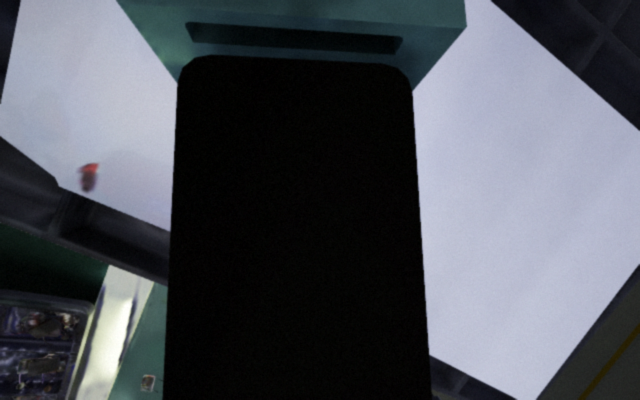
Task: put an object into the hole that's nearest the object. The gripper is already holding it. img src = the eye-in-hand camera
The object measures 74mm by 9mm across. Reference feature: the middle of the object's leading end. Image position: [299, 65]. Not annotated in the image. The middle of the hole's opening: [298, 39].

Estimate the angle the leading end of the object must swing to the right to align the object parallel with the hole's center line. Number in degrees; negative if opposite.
0
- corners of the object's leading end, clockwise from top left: [193, 50], [398, 61], [389, 77], [202, 68]
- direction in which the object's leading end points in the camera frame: [-0.02, -0.99, 0.12]

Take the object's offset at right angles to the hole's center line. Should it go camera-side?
No.
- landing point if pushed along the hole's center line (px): [299, 29]

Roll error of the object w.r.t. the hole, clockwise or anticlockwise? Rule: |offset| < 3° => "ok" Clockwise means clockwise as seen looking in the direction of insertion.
ok
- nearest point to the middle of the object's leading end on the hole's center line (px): [298, 74]
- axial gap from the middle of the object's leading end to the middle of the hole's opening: 13 mm

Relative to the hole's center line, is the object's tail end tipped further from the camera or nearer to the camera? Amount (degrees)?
1° further
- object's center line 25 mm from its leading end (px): [300, 138]
